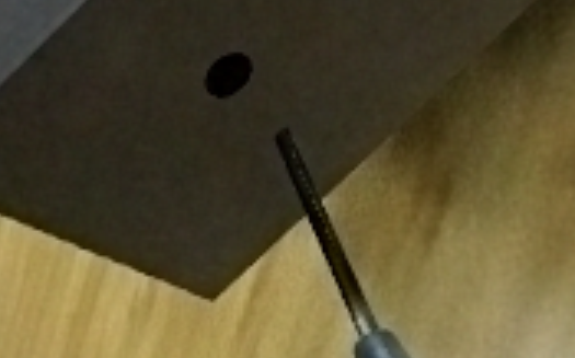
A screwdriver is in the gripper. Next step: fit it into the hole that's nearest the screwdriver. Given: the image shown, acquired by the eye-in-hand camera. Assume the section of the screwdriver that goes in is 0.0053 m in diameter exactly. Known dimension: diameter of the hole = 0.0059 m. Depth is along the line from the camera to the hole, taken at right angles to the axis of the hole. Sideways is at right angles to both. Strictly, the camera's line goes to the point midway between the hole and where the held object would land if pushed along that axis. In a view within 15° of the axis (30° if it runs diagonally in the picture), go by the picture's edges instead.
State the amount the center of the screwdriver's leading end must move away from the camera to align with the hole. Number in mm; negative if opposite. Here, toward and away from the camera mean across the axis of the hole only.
0.4
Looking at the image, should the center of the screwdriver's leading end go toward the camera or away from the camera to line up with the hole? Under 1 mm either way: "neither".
neither
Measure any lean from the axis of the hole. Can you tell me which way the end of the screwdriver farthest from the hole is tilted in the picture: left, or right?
Left
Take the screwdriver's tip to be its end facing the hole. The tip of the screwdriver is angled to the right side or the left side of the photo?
It is angled to the right side.
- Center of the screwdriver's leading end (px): (280, 132)
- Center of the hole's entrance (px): (228, 75)
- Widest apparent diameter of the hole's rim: 53 px
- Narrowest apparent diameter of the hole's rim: 37 px
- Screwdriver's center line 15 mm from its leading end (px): (331, 248)
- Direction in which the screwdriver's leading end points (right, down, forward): [-0.36, -0.76, 0.55]
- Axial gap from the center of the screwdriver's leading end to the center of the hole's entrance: 11.2 mm
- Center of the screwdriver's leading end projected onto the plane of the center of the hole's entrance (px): (229, 72)
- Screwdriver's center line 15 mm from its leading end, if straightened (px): (363, 230)
